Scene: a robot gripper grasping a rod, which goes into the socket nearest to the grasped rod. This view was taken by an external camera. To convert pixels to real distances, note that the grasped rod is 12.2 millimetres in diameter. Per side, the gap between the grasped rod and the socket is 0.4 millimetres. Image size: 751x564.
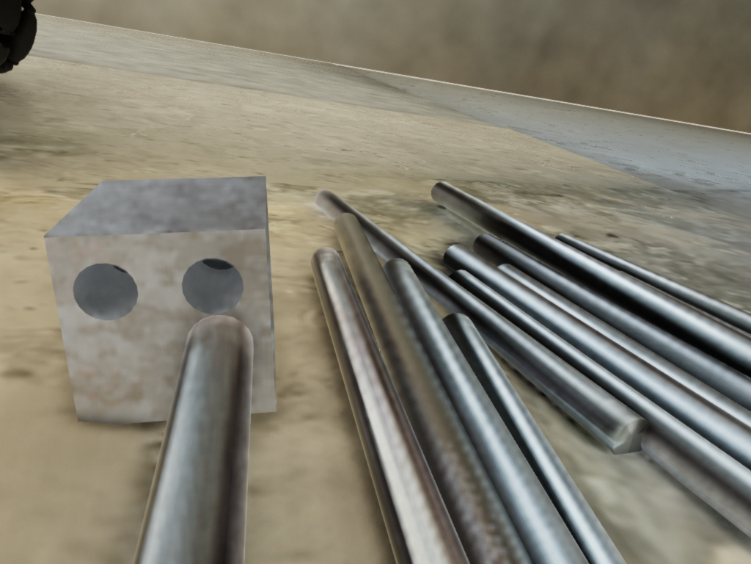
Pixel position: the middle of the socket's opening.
[212, 286]
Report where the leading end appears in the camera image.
[220, 342]
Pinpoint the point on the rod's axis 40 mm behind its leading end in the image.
[200, 482]
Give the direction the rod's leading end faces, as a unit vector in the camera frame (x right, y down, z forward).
[-0.15, -0.39, 0.91]
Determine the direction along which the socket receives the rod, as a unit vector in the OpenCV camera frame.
[-0.16, -0.35, 0.92]
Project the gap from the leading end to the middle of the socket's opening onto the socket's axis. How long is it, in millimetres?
23 mm
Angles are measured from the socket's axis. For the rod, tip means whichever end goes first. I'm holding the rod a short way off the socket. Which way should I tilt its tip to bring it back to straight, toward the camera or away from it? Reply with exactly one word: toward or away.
away
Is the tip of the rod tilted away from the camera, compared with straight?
No
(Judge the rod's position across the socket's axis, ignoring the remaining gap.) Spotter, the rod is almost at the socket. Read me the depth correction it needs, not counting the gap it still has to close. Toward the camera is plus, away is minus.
+2 mm
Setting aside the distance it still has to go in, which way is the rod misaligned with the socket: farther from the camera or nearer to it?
Farther
